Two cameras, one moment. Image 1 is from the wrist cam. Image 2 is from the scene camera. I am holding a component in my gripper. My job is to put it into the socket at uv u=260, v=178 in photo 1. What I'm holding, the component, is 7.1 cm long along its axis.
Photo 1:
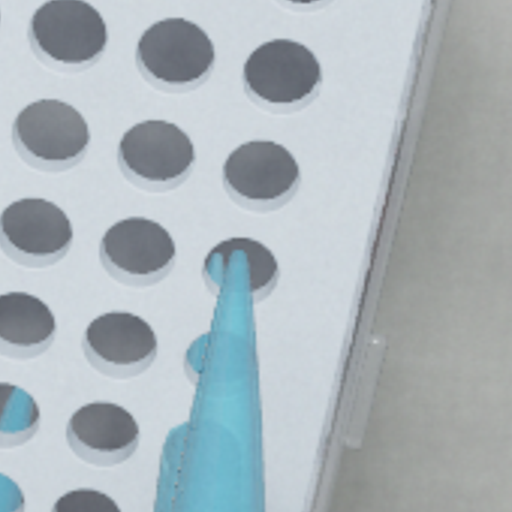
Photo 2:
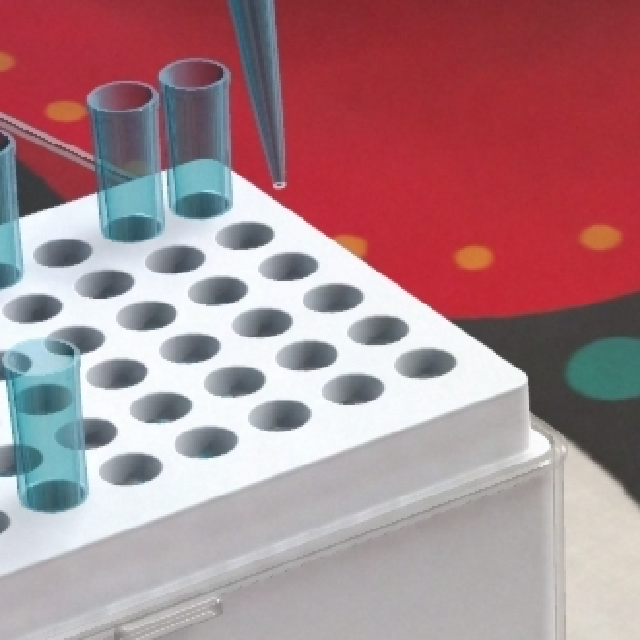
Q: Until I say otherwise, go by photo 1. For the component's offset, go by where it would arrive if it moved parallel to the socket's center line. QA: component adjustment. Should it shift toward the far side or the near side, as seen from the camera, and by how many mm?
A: Far side, 3.7 mm
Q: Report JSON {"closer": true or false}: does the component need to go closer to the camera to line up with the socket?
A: {"closer": false}
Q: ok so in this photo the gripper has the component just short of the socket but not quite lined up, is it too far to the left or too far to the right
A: too far to the left
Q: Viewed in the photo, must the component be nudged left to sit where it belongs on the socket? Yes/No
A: No
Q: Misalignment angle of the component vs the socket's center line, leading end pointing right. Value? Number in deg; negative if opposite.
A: 0
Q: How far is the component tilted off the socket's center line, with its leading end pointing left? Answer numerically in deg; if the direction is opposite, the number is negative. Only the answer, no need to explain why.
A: 0
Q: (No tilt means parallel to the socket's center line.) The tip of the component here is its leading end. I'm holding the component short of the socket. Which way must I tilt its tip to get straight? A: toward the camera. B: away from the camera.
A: B
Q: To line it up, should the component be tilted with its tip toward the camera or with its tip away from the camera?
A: Tilt it 6° with its tip away from the camera.
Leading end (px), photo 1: (238, 257)
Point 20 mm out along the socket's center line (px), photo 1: (257, 255)
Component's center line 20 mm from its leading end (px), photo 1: (228, 382)
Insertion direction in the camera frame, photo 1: [0.04, -0.38, 0.92]
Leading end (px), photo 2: (279, 185)
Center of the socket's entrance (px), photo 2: (279, 415)
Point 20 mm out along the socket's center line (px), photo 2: (269, 270)
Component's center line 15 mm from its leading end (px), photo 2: (262, 76)
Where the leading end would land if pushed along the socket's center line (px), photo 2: (293, 399)
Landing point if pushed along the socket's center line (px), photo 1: (246, 142)
